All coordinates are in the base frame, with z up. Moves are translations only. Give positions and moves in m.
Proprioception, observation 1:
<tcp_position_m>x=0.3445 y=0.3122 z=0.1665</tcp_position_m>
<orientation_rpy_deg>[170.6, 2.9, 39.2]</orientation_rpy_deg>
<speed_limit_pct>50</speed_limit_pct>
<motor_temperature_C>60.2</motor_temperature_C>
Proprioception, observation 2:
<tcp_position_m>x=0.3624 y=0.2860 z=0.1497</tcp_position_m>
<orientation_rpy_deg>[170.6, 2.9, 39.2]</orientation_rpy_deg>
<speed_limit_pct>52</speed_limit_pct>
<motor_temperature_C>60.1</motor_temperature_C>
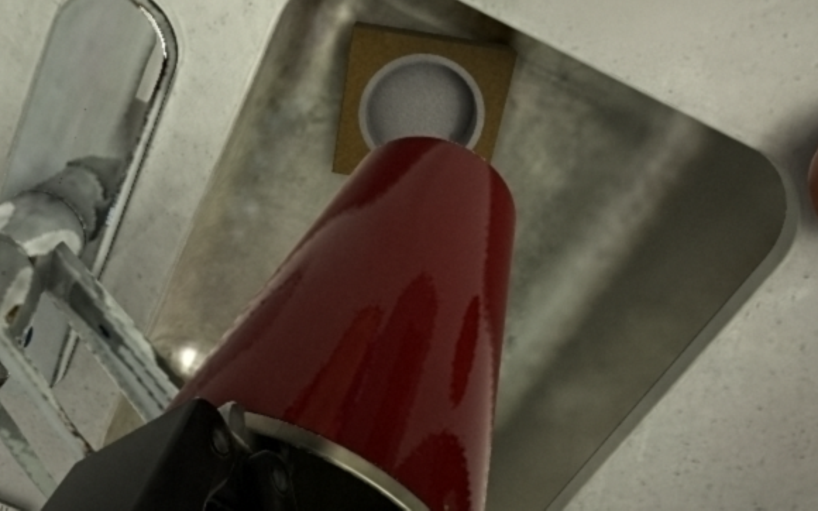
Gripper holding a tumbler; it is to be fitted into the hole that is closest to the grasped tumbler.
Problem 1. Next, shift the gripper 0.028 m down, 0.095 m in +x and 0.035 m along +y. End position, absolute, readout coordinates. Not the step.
x=0.4574 y=0.3210 z=0.1217
